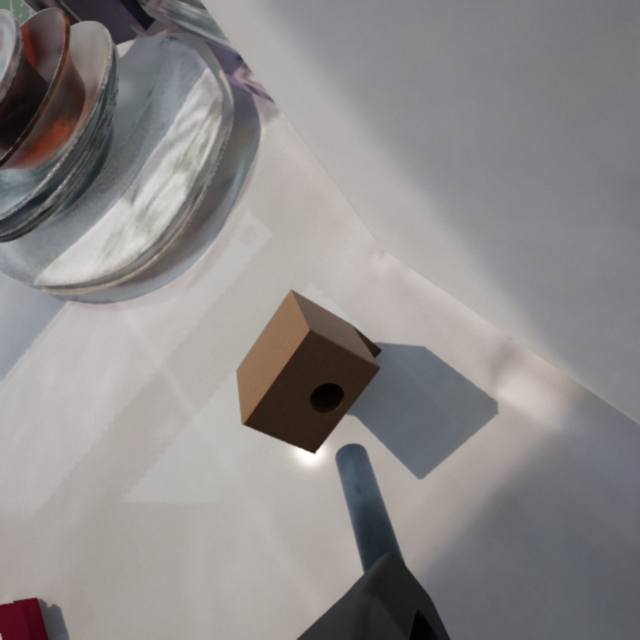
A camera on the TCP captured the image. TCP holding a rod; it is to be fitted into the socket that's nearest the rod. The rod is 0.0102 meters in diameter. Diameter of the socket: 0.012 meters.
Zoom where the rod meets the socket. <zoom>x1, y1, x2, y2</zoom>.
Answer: <zoom>220, 350, 470, 600</zoom>
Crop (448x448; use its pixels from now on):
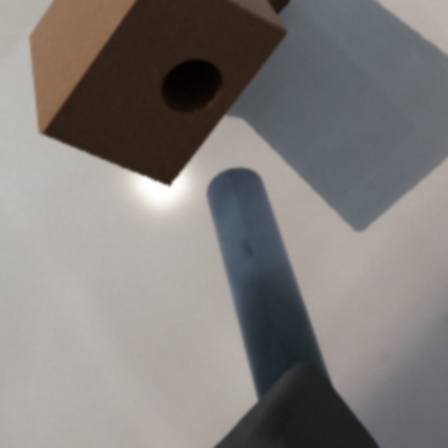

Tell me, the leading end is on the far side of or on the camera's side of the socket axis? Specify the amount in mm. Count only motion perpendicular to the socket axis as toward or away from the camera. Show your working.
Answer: Leading end at x=233, y=185, socket at x=192, y=86
Gap along the axis ≈ 18.6 mm
Pushed straight in, it lands at x=207, y=122
Its miss has a component of 38.2 px away from the camera
Scale that way ≈ 4.19 px/mm
Offset = 38.2 / 4.19 = 9.1 mm
Final answer: Far side, 9.1 mm

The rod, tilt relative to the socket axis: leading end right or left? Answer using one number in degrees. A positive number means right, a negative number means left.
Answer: 5

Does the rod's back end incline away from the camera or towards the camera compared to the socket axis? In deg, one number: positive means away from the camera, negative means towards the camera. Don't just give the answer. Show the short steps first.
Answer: If it were straight, the rod would be seen about 44° from end-on
It's seen about 48° from end-on
Its back end leans 48 - 44 = 4° away from the camera, so its leading end points towards the camera
Final answer: 4

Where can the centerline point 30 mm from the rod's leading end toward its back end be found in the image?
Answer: x=280, y=343

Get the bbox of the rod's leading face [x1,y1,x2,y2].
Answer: [204, 164, 262, 206]

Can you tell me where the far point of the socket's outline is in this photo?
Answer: x=202, y=110

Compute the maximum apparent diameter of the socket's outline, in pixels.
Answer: 64 px

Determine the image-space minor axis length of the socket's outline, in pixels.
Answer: 52 px

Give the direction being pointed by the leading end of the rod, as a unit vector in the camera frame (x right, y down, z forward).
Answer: [-0.16, -0.49, 0.85]

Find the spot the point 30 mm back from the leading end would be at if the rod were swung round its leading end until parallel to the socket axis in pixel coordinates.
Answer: x=292, y=327
